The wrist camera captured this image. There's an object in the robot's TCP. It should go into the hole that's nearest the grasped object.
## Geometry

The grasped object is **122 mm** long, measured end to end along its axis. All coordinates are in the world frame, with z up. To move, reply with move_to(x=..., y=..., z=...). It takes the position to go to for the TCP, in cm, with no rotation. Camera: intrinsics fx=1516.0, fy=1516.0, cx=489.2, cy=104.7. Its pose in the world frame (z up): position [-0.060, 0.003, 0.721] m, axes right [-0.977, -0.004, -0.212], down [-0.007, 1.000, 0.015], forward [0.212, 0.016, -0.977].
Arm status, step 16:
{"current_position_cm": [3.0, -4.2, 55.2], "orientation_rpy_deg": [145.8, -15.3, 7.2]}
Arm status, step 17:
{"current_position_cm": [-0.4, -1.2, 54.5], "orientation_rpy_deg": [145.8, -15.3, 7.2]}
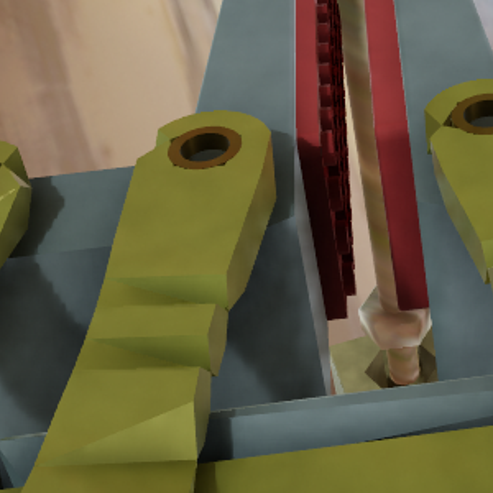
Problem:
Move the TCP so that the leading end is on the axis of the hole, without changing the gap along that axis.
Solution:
move_to(x=-0.3, y=-1.4, z=54.2)
